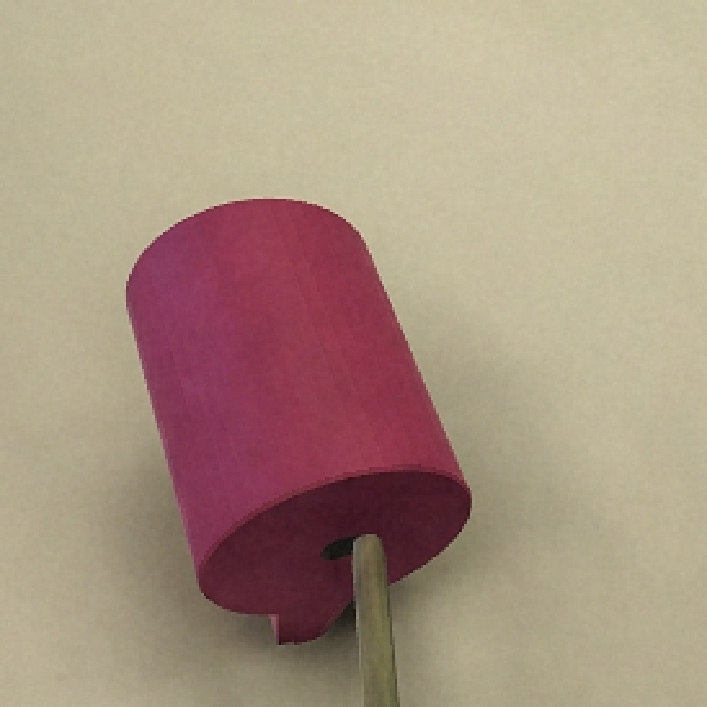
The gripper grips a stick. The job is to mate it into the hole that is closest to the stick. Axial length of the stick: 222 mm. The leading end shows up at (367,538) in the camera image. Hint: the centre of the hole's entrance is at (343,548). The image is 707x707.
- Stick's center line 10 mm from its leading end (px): (372,604)
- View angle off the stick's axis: 66°
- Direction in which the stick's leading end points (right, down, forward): [-0.18, -0.87, 0.46]
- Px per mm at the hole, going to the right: 7.0
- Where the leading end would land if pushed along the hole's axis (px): (362,523)
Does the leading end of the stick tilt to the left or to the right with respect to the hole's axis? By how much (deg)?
Right, 13°
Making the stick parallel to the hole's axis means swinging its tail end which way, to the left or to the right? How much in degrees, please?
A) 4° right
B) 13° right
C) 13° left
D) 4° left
B
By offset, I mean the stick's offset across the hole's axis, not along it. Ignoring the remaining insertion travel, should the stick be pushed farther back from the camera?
Yes.
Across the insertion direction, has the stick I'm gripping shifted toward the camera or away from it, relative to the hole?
It has shifted toward the camera.
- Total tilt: 13°
